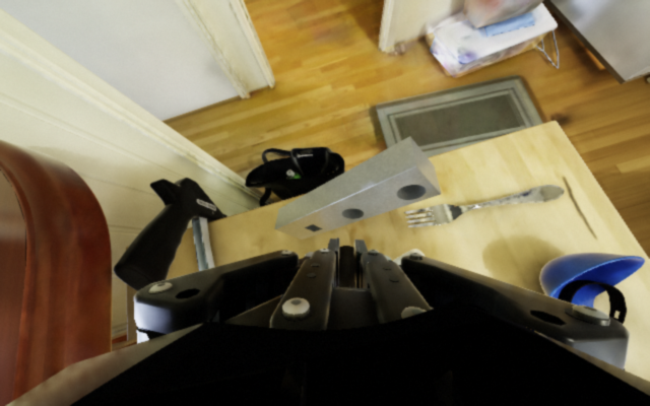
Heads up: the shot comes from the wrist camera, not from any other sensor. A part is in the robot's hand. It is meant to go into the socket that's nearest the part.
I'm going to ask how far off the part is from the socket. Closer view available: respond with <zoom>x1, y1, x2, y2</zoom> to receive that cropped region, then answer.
<zoom>290, 190, 410, 310</zoom>
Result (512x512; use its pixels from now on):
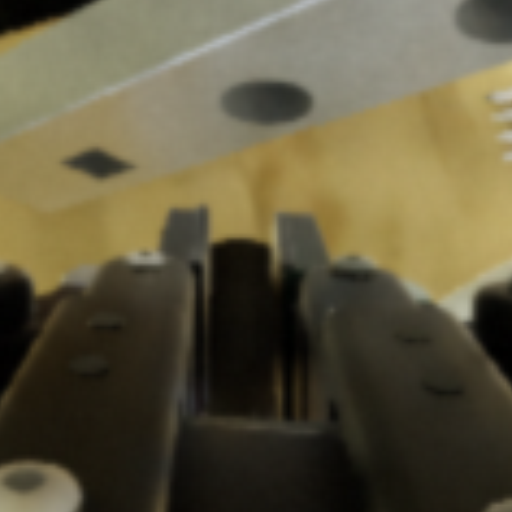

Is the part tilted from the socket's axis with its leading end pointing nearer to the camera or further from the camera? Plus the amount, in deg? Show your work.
If it were straight, the part would be seen about 72° from end-on
It's seen about 60° from end-on
Its back end leans 72 - 60 = 12° nearer to the camera, so its leading end points further from the camera
Answer: 12 degrees further

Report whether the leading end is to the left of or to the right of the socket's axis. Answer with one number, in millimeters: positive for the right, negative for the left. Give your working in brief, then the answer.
Leading end at (240, 254), socket at (265, 103)
Gap along the axis ≈ 31.6 mm
Pushed straight in, it lands at (244, 96)
Its miss has a component of 21.9 px to the left
Scale that way ≈ 5.16 px/mm
Offset = 21.9 / 5.16 = 4.2 mm
Answer: -4.2

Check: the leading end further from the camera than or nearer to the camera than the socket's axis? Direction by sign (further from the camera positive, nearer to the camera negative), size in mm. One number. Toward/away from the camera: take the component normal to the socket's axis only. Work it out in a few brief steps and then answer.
Leading end at (240, 254), socket at (265, 103)
Gap along the axis ≈ 31.6 mm
Pushed straight in, it lands at (244, 96)
Its miss has a component of 6.5 px nearer to the camera
Scale that way ≈ 2.4 px/mm
Offset = 6.5 / 2.4 = 2.7 mm
Answer: -2.7
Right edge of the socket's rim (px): (313, 104)
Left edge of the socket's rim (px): (218, 102)
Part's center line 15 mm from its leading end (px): (240, 336)
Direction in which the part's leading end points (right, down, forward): [0.08, -0.73, 0.68]
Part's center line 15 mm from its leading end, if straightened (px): (239, 342)
